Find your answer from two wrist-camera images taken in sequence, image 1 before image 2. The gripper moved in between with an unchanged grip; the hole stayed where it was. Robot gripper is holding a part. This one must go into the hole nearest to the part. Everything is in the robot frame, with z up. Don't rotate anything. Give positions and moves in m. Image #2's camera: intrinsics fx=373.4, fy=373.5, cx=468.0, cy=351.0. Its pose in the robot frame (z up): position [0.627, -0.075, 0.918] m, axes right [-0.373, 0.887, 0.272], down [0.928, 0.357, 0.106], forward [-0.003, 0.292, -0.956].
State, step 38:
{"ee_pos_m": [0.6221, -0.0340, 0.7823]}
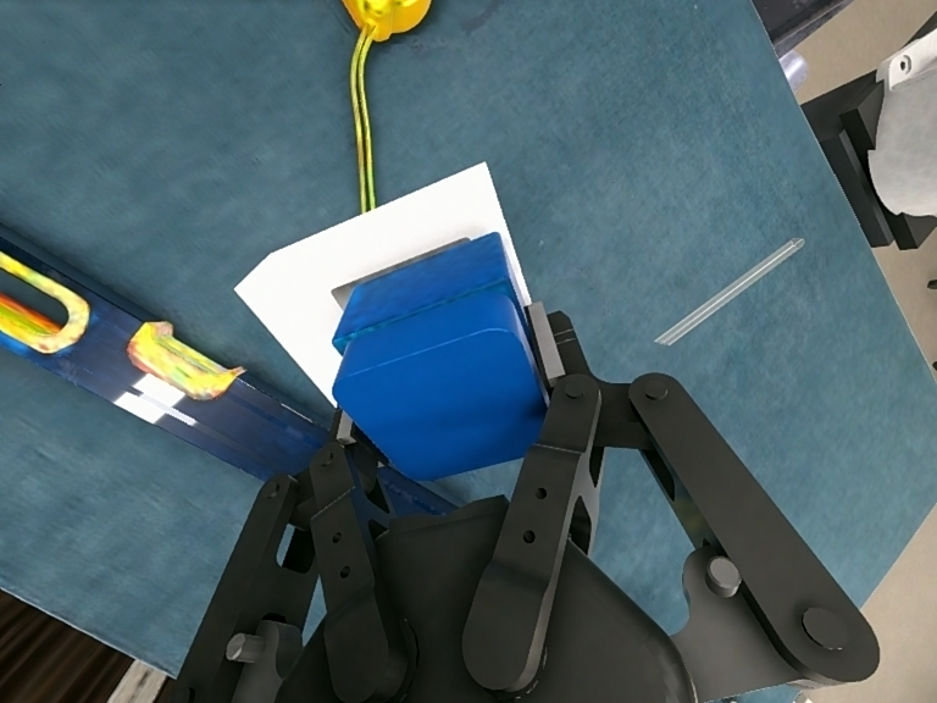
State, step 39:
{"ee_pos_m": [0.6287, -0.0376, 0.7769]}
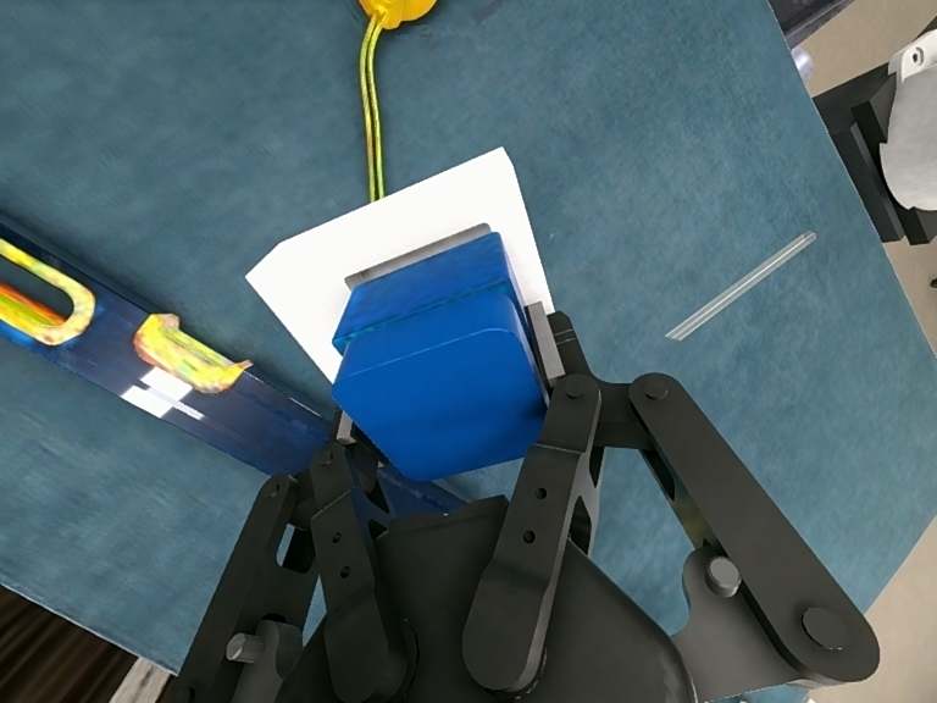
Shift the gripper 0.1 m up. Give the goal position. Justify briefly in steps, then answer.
Now at [0.6287, -0.0376, 0.7769]
Move by [0.0000, 0.0000, 0.1000]
x: 0.6287 + 0.0000 = 0.6287
y: -0.0376 + 0.0000 = -0.0376
z: 0.7769 + 0.1000 = 0.8769
Answer: [0.6287, -0.0376, 0.8769]
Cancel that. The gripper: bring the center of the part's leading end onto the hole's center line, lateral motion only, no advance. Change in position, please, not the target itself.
[0.0009, -0.0043, -0.0006]
